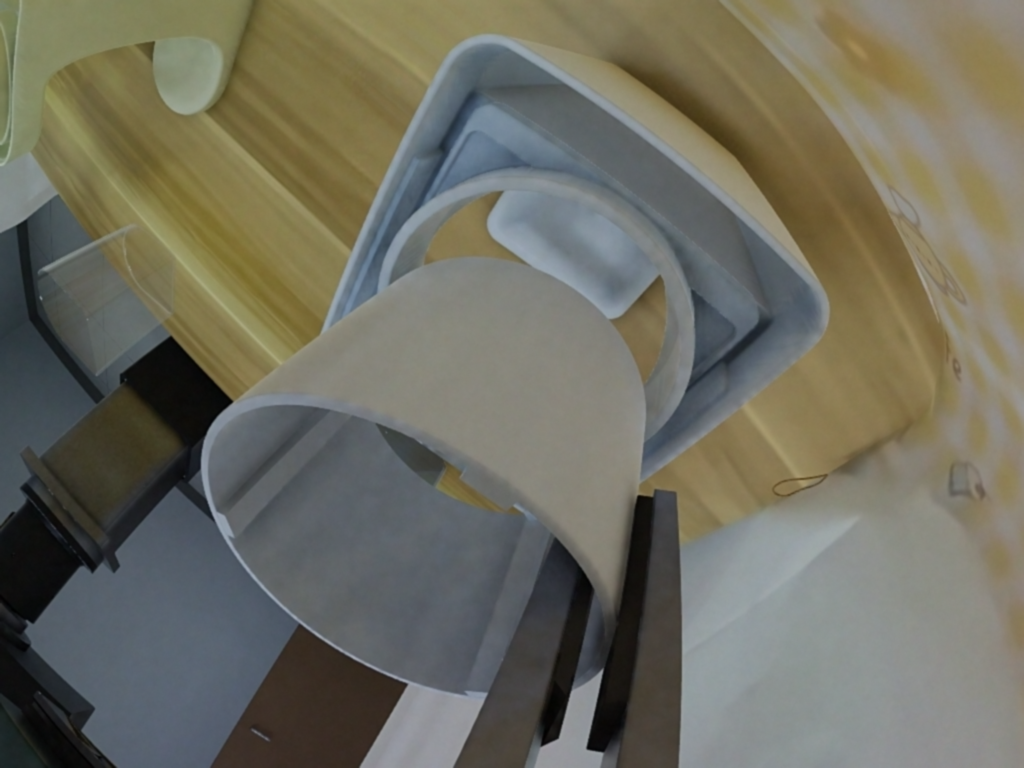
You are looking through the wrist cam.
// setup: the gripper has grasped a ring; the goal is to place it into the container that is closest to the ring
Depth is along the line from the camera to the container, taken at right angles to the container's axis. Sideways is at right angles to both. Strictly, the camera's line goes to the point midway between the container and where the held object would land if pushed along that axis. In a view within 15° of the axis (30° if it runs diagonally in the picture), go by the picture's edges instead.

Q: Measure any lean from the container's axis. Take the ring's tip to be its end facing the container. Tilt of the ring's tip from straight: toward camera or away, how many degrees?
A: Away, 5°
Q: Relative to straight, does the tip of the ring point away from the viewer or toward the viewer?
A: away
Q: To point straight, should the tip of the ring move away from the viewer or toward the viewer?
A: toward
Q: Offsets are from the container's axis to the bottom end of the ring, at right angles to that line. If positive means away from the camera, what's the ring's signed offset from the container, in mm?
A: +21.8 mm
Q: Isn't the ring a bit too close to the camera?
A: No
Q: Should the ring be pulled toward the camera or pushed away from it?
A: pulled
